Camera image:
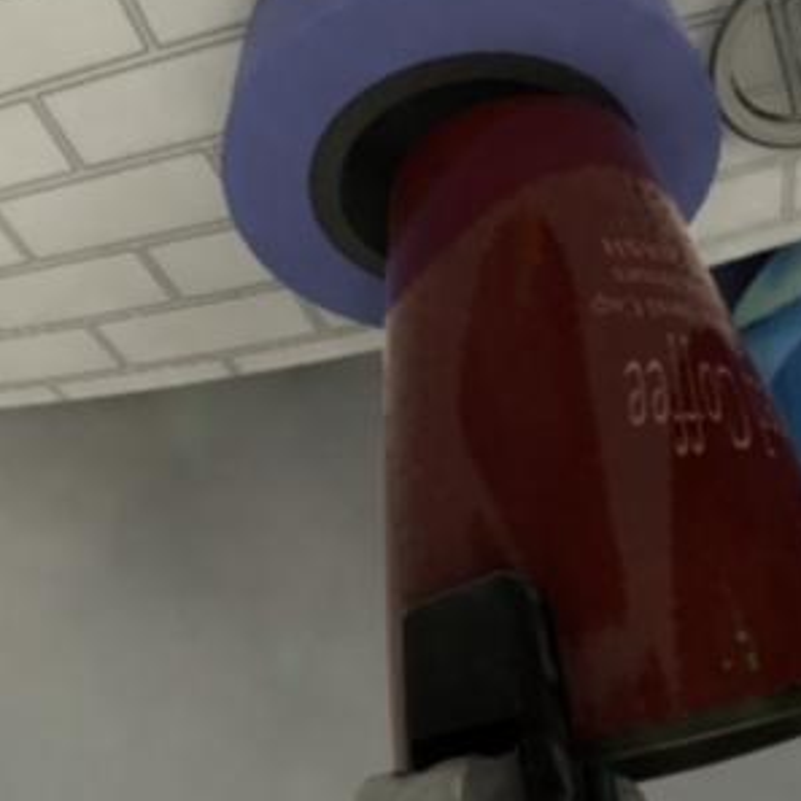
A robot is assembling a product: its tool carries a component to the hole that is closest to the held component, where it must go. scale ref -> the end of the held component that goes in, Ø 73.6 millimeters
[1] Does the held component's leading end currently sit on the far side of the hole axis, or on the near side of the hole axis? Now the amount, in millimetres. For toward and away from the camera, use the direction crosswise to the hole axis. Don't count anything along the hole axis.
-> 0 mm
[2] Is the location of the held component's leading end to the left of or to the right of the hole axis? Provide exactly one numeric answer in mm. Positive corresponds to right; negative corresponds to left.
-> 12
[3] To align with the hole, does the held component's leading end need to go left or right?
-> Left
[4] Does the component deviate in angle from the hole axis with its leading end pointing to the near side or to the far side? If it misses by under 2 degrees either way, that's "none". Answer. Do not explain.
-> none
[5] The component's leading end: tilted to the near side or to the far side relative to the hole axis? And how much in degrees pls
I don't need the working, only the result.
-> Far side, 1 degree
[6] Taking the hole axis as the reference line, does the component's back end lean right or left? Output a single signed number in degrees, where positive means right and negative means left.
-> -1
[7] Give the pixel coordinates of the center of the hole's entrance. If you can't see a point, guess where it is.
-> [478, 190]
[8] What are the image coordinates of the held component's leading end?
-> [523, 196]
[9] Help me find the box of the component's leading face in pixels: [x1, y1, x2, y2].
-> [391, 92, 651, 280]
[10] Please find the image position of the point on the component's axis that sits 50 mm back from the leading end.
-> [557, 353]
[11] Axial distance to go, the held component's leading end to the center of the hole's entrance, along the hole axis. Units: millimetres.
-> 6 mm
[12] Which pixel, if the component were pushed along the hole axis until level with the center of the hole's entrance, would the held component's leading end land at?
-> [520, 181]
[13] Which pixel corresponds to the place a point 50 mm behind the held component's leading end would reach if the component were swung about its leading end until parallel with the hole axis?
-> [559, 354]
